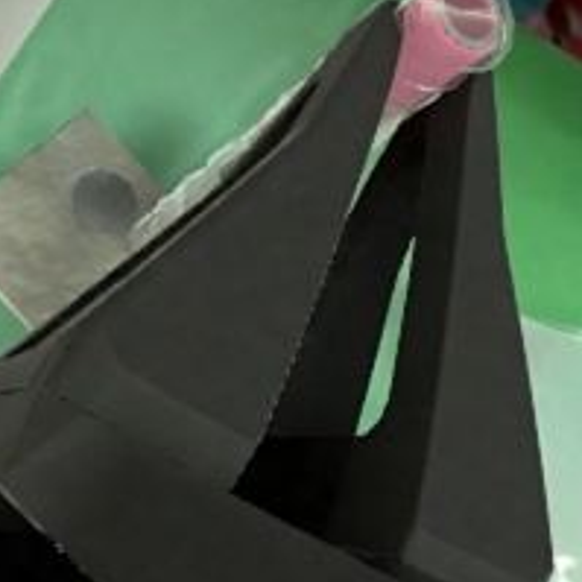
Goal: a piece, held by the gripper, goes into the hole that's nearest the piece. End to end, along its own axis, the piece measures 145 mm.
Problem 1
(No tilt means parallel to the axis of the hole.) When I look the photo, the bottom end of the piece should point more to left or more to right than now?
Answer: left
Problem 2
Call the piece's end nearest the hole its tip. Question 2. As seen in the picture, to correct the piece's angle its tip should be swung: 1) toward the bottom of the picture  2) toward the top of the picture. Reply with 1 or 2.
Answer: 1
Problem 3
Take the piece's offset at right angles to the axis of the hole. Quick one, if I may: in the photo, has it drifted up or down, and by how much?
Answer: Down, 10.3 mm
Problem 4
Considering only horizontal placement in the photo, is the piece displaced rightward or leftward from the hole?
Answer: It's displaced rightward.
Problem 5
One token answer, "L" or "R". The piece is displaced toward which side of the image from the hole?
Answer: R
